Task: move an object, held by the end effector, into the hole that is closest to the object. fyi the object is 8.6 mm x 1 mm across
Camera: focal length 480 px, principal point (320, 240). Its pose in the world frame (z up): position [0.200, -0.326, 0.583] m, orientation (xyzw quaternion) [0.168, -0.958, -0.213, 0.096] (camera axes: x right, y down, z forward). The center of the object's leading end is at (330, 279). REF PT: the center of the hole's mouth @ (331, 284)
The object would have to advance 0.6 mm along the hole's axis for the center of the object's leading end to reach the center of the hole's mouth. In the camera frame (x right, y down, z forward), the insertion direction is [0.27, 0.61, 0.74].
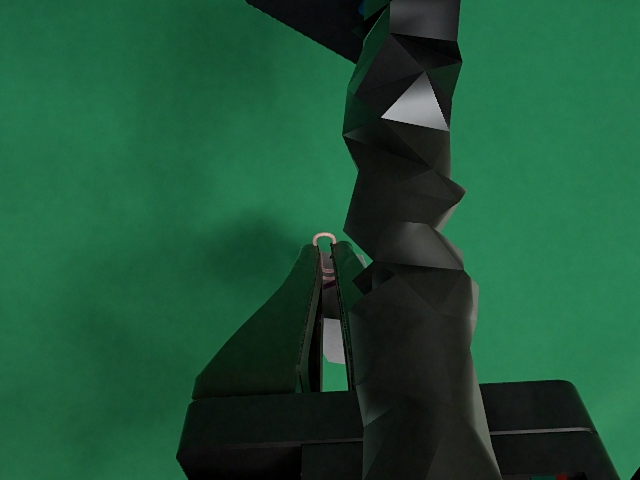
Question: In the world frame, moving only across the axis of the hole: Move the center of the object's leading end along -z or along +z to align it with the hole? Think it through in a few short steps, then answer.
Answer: Move right ≈ -0.2 mm, along [-0.72, -0.69, -0.10]
Move to the far side ≈ -1.5 mm, along [0.32, -0.20, -0.93]
z: -0.2 × -0.1 + -1.5 × -0.93 = 1.4 mm
So: +z

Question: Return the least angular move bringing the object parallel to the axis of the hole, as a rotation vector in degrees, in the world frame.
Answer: [2, 7, 10]

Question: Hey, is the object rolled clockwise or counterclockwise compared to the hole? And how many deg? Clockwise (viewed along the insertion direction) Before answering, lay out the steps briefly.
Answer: Across its leading end, its midline runs from (321, 280) to (338, 279)
Matched to the hole, that would run from (322, 281) to (338, 277)
So it's rolled about 14° clockwise
So: 14 degrees clockwise

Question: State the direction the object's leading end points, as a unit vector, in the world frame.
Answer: [-0.44, 0.77, -0.46]

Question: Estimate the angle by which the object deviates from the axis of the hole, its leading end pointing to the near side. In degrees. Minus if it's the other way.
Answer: -8

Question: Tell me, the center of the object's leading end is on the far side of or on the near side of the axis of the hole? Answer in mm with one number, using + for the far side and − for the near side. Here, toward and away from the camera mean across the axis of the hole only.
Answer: +1.5

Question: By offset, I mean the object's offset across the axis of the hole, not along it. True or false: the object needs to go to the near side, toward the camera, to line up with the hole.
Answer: True

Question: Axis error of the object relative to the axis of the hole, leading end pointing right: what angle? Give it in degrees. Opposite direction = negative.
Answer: -10

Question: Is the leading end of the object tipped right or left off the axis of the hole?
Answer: left

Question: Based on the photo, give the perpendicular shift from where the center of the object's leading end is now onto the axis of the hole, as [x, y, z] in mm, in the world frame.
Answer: [-0.3, 0.5, 1.5]
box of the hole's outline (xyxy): [319, 277, 344, 290]
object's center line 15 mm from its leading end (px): (327, 256)
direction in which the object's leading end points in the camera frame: [0.07, 0.58, 0.81]
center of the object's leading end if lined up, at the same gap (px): (331, 283)
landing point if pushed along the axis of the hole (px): (330, 280)
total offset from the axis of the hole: 1.6 mm
